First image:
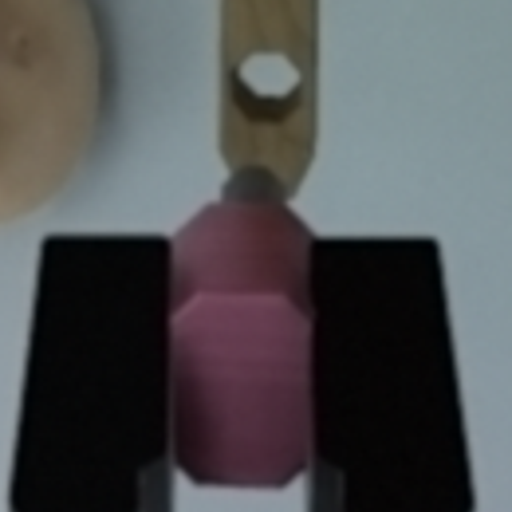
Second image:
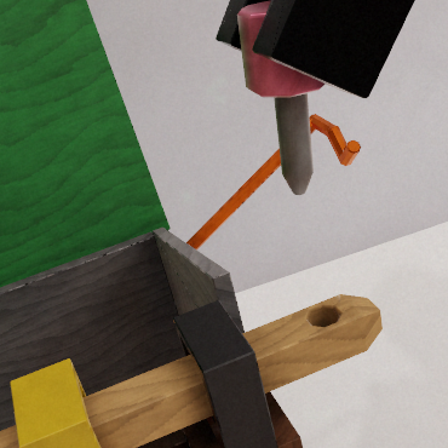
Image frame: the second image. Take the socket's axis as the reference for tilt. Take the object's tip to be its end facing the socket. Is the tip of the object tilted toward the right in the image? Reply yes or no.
no
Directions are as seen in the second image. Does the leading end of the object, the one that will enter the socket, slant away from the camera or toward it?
toward
